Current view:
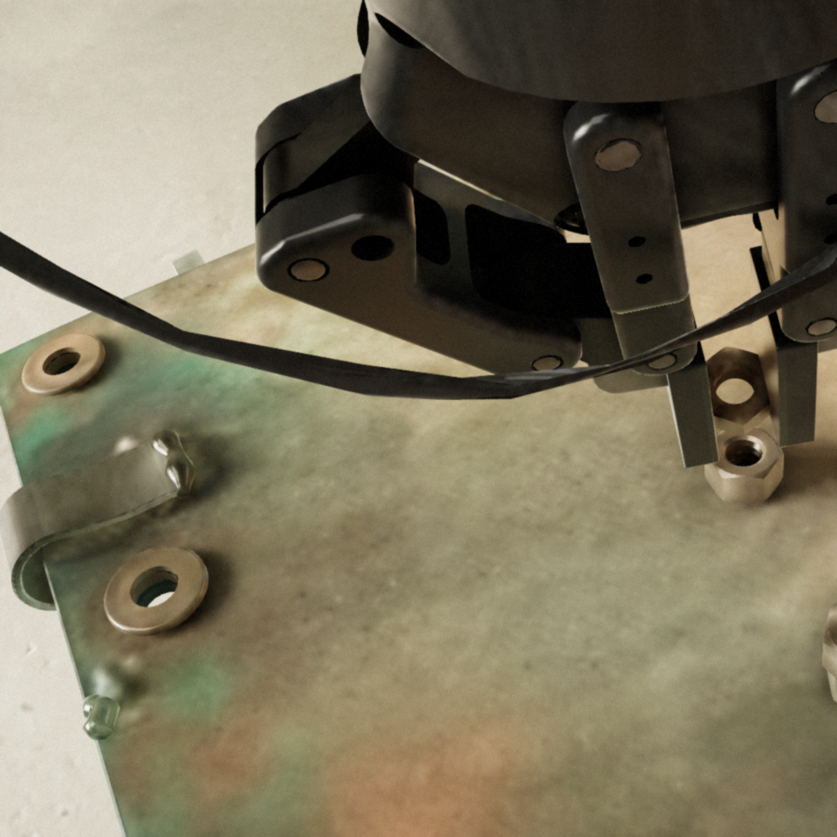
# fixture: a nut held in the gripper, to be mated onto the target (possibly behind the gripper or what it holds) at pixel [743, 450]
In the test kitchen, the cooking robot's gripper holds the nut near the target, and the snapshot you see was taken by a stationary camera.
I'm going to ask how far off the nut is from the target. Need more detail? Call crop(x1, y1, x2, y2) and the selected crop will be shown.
crop(627, 330, 837, 540)
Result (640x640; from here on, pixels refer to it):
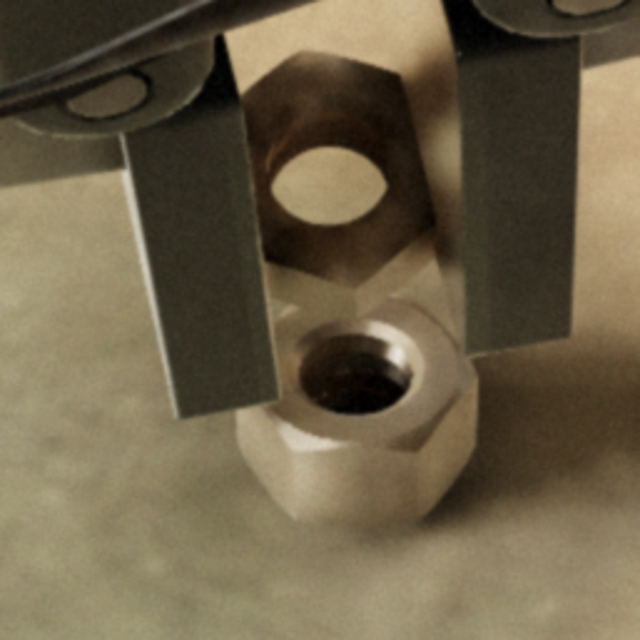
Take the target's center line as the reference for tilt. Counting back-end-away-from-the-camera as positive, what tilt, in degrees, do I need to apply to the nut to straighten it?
27.4 degrees
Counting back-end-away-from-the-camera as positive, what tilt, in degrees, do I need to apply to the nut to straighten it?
27.4 degrees
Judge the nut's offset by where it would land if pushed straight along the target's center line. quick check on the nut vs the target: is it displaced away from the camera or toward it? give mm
toward the camera, 2.0 mm
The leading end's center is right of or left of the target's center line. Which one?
Left
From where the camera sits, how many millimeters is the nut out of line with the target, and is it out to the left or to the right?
1.6 mm, to the left
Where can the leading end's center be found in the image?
(329, 205)
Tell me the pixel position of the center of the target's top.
(355, 366)
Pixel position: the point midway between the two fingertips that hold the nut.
(336, 228)
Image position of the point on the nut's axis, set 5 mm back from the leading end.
(328, 182)
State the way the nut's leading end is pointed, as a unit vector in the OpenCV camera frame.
[0.25, 0.28, 0.93]
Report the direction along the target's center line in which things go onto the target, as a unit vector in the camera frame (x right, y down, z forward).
[0.19, 0.69, 0.69]
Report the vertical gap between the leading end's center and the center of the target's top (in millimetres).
17.9 mm
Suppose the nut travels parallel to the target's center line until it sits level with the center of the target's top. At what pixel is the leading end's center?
(332, 388)
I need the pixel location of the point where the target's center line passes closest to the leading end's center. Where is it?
(354, 183)
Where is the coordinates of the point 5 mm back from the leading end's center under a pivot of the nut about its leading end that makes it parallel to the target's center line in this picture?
(328, 150)
